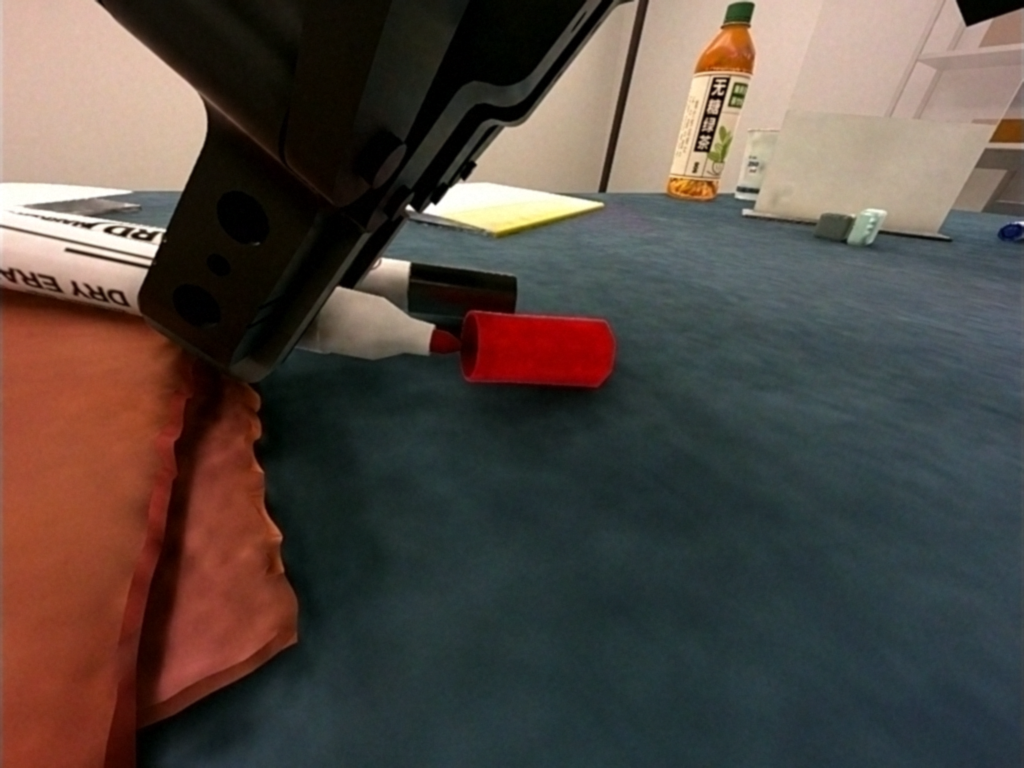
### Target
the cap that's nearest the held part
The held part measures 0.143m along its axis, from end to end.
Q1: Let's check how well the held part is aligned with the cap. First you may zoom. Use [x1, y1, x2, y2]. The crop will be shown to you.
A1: [330, 220, 560, 450]
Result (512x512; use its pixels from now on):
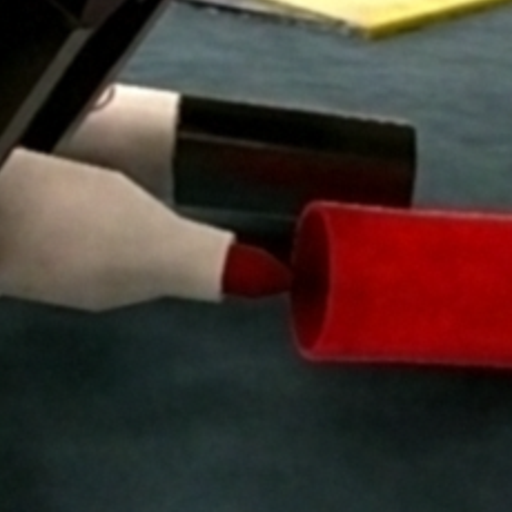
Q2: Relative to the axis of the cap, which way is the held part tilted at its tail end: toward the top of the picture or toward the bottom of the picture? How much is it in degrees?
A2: 9 degrees up
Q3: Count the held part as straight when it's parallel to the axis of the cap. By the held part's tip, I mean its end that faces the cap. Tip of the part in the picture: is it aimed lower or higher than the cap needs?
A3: lower
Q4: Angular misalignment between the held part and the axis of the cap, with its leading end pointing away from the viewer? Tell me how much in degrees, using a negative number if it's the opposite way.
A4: -19
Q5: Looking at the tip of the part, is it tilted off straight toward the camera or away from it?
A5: Toward
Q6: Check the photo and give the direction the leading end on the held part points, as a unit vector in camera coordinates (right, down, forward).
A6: [0.98, 0.20, 0.08]
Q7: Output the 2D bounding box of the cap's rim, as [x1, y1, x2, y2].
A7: [291, 209, 329, 349]
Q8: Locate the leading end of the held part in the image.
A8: (291, 282)
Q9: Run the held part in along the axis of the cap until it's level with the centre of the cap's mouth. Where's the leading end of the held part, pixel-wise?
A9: (309, 283)
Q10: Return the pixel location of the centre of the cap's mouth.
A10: (309, 280)
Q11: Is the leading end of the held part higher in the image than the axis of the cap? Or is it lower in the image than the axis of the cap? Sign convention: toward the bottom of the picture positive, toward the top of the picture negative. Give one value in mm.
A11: 0.3
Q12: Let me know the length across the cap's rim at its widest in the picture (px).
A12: 140
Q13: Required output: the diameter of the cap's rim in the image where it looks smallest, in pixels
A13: 38
